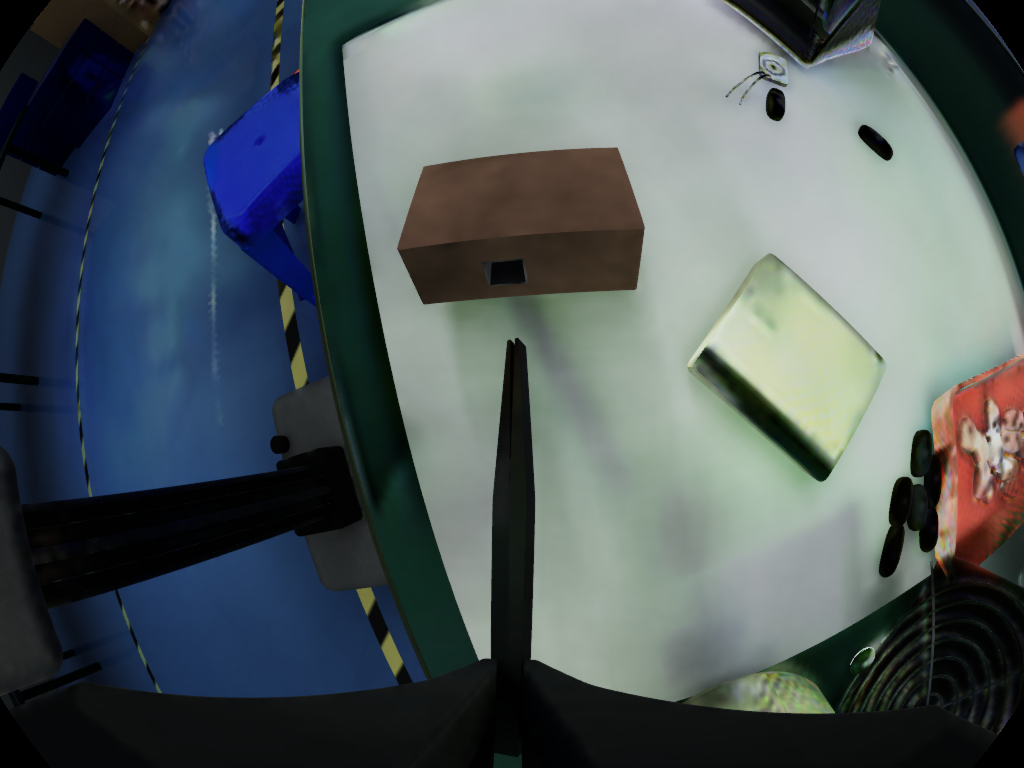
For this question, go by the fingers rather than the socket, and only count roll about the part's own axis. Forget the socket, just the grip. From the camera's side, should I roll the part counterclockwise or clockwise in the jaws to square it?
clockwise
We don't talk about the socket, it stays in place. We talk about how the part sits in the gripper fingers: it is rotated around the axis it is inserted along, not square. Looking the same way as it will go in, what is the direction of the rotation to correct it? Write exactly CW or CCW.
CW
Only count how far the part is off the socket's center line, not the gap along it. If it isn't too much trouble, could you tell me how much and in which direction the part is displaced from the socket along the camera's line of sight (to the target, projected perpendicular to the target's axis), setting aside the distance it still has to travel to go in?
4 mm toward the camera
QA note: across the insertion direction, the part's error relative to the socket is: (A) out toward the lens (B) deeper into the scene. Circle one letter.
A
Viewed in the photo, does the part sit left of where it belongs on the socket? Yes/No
No
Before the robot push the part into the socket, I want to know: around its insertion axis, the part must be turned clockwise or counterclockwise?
Clockwise
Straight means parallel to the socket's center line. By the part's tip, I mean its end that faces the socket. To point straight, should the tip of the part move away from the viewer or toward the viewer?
away
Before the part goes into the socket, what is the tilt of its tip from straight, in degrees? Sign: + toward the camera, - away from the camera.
+5°
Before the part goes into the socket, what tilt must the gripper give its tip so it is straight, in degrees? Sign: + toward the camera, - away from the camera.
-5°
